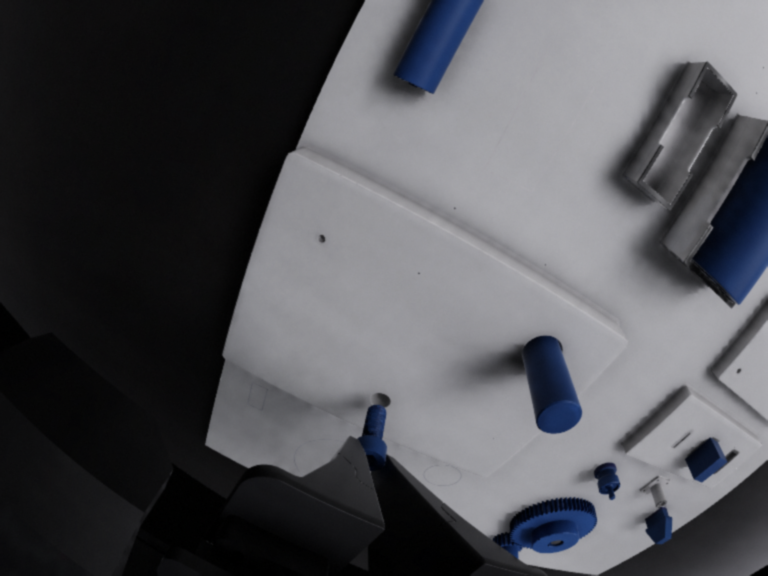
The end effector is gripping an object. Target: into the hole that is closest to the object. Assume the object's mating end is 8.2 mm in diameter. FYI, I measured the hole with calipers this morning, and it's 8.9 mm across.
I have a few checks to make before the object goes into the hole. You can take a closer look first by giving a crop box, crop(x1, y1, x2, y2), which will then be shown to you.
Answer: crop(310, 360, 420, 470)
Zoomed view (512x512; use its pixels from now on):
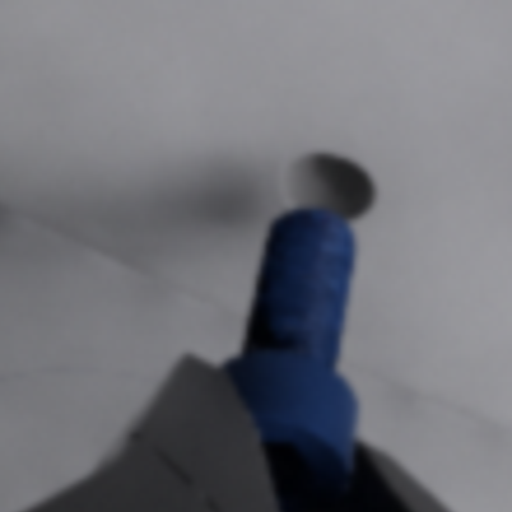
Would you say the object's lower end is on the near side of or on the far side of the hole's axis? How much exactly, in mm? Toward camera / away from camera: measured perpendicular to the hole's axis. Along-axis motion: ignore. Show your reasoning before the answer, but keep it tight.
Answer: Leading end at (312,239), hole at (327,189)
Gap along the axis ≈ 9.3 mm
Pushed straight in, it lands at (329,171)
Its miss has a component of 18.1 px to the near side
Scale that way ≈ 7.31 px/mm
Offset = 18.1 / 7.31 = 2.5 mm
So: Near side, 2.5 mm
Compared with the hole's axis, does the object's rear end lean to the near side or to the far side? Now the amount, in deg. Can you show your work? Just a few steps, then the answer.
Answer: Leading end at (312,239)
20 mm back along its center line: (282,398)
If it were straight, that would be at (271,406)
The difference has a component of 9.3 px to the near side
At about 7.18 px/mm, that's 9.3 / 7.18 = 1.3 mm
Its rear end leans asin(1.3 / 20) = 4° that way, so its leading end points to the far side
So: Near side, 4 deg
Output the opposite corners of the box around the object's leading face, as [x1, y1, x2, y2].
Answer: [268, 206, 357, 271]
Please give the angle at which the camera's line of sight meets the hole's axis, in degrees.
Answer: 45 deg
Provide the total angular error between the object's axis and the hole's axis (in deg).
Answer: 4 deg
